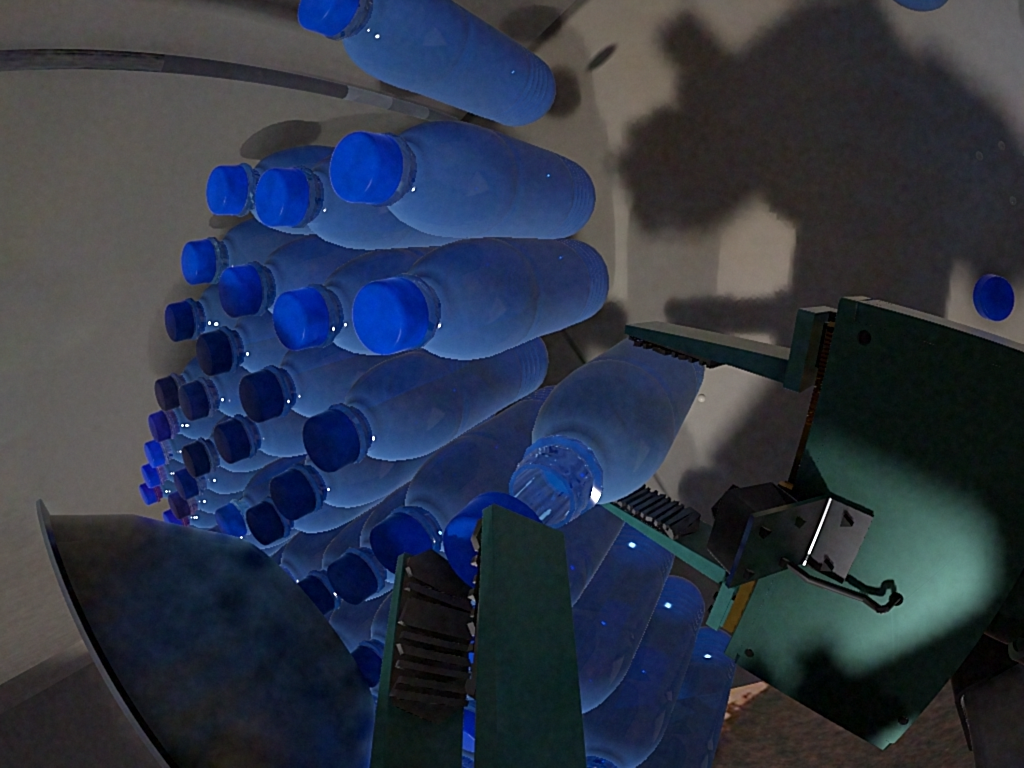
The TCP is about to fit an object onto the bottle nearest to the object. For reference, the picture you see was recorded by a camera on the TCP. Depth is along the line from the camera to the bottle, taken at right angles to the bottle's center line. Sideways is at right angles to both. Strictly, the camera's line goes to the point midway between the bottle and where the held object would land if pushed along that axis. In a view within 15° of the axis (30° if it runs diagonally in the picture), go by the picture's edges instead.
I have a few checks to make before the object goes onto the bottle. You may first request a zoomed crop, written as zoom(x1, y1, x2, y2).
zoom(450, 420, 610, 580)
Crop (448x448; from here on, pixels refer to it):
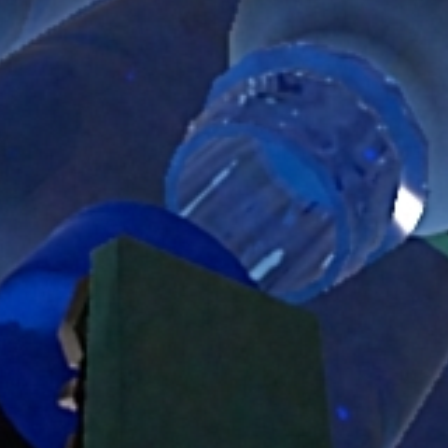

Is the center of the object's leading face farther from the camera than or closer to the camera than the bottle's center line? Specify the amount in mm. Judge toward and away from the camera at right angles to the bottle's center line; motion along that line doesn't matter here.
3.5 mm farther

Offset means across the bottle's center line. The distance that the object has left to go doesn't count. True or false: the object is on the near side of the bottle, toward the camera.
False

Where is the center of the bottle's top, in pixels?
(254, 216)

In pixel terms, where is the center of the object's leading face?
(156, 321)

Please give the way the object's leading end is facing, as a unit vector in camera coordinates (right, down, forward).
[0.49, -0.27, 0.83]

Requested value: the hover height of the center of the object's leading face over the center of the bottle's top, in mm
20.2

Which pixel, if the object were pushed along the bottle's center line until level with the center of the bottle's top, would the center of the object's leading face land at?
(241, 235)

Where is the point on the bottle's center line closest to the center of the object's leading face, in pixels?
(169, 301)
